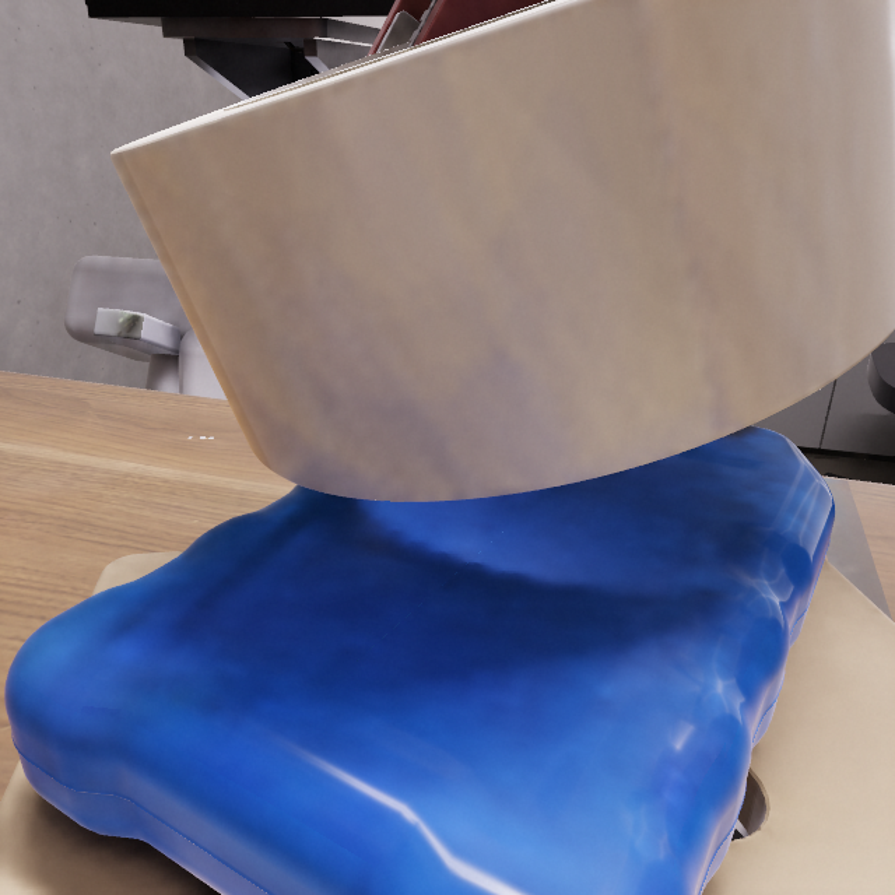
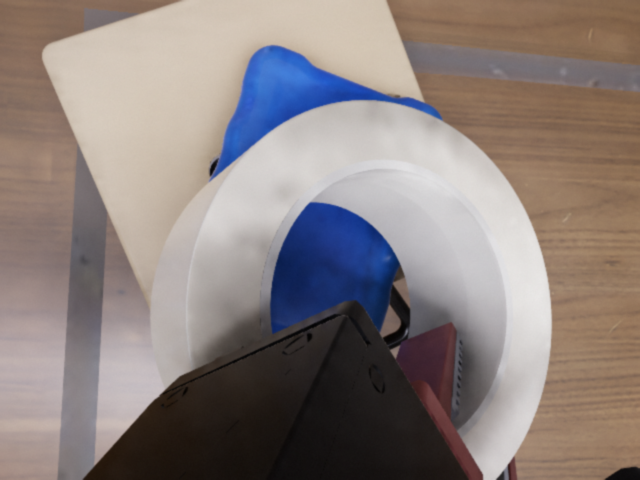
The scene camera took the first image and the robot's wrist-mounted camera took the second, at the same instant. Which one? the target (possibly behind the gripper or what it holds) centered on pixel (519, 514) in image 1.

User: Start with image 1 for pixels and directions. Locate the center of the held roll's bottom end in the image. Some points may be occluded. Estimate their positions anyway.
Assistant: (554, 311)
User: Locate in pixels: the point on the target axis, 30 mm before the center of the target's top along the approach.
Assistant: (530, 337)
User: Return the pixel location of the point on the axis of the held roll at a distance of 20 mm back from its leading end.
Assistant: (527, 203)
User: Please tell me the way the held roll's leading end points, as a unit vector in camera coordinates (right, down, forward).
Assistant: [0.29, 0.84, 0.46]
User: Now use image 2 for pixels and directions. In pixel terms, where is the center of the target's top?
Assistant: (309, 229)
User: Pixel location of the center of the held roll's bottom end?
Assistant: (319, 312)
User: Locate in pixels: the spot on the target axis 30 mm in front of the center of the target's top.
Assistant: (322, 228)
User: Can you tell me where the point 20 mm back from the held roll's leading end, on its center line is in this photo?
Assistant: (347, 311)
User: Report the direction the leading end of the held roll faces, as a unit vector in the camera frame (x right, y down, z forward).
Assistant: [-0.45, 0.13, 0.89]
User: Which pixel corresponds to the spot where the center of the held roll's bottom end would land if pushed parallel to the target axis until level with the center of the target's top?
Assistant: (307, 302)
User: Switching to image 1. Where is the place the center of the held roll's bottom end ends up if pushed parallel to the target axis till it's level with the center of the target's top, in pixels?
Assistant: (544, 443)
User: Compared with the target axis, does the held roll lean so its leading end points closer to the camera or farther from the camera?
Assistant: Farther
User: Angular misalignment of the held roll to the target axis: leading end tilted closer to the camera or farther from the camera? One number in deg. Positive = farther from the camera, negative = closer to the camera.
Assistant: 6
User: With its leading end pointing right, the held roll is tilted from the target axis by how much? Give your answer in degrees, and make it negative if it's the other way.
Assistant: 17
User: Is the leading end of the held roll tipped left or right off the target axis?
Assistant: Right
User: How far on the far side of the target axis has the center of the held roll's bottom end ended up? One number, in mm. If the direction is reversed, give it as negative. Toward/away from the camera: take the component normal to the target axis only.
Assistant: 29.1
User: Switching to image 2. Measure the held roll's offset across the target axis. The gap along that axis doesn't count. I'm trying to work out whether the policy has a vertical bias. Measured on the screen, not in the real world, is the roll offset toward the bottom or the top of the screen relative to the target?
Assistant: Bottom
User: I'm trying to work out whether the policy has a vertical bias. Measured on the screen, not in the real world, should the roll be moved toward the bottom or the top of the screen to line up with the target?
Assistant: Top
